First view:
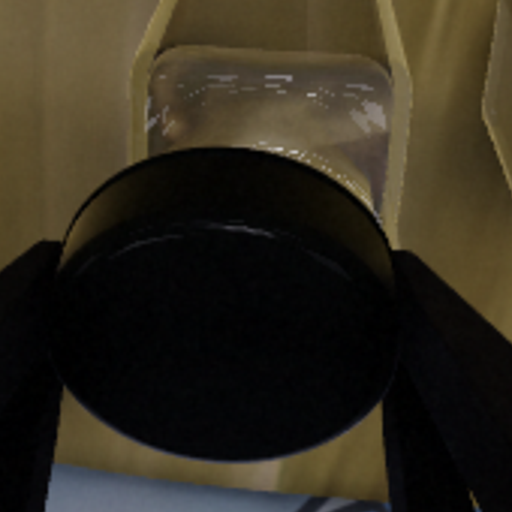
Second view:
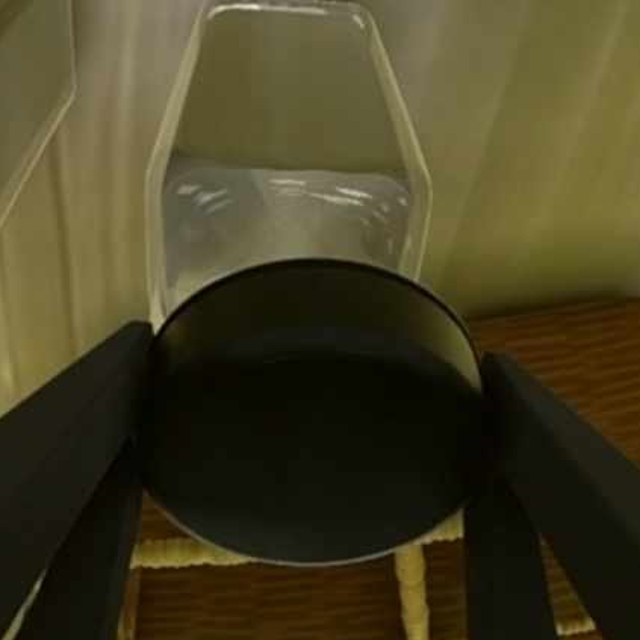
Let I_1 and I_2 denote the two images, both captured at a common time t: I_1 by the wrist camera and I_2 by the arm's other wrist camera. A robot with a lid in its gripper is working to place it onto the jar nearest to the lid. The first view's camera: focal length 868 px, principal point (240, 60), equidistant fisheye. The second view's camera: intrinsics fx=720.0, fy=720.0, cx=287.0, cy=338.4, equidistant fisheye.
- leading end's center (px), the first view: (227, 287)
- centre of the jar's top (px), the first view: (258, 263)
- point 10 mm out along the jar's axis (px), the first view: (255, 312)
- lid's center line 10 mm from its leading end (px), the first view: (221, 341)
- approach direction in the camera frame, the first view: [0.06, -0.41, 0.91]
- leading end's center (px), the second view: (311, 395)
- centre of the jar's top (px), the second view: (281, 373)
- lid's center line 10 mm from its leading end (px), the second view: (313, 454)
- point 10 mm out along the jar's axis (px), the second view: (281, 430)
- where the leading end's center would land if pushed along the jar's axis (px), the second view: (310, 370)
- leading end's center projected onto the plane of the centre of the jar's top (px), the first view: (229, 266)

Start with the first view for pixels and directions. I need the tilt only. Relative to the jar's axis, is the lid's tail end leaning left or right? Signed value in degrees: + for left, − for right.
0

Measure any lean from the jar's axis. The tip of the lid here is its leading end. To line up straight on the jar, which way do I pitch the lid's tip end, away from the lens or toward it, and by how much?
Away from the lens, 2°

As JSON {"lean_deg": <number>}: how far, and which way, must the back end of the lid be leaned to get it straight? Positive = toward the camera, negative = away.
{"lean_deg": 2}

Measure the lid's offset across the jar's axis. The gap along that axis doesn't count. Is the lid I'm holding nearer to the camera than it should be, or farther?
It's farther than it should be.

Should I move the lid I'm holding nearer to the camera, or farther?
I should move it nearer.
